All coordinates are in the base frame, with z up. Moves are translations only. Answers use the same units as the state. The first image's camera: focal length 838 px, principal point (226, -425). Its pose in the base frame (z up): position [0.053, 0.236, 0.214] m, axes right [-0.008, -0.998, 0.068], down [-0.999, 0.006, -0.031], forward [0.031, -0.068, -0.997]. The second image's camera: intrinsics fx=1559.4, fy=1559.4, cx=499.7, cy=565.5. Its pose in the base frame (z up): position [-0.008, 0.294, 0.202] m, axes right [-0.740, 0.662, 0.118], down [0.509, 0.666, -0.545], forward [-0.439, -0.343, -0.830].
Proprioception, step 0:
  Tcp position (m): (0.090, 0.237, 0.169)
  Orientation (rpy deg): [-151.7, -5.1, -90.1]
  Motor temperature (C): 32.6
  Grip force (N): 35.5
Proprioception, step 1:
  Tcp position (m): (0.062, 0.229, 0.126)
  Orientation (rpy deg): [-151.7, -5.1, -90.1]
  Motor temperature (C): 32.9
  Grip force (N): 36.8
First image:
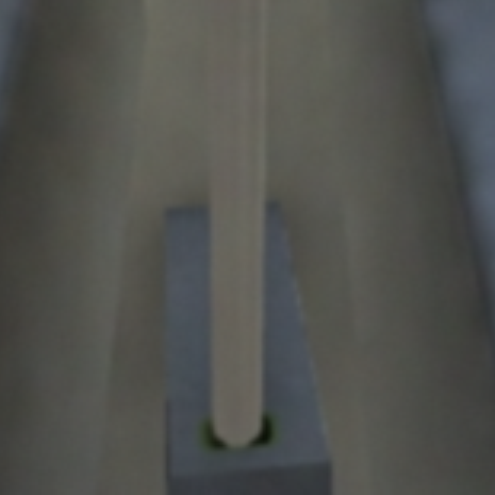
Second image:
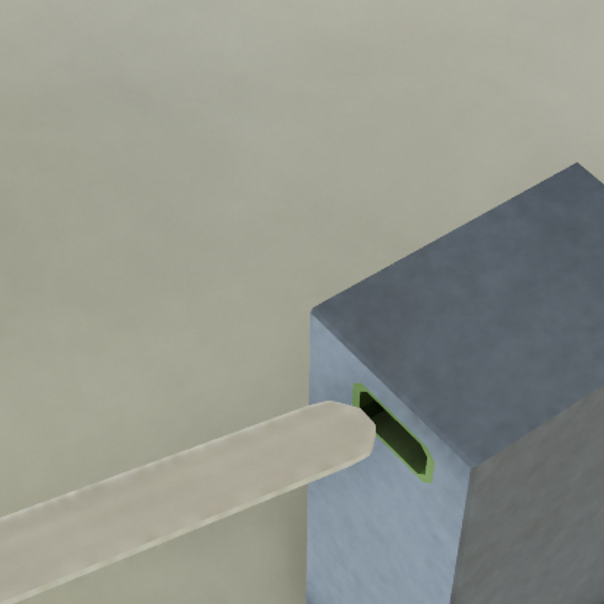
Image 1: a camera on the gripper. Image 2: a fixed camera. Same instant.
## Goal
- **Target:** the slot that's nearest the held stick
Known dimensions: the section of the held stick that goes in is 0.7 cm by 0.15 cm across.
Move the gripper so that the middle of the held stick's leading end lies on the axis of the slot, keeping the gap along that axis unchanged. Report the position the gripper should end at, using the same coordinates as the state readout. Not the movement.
(0.062, 0.228, 0.120)

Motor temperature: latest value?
32.9 C
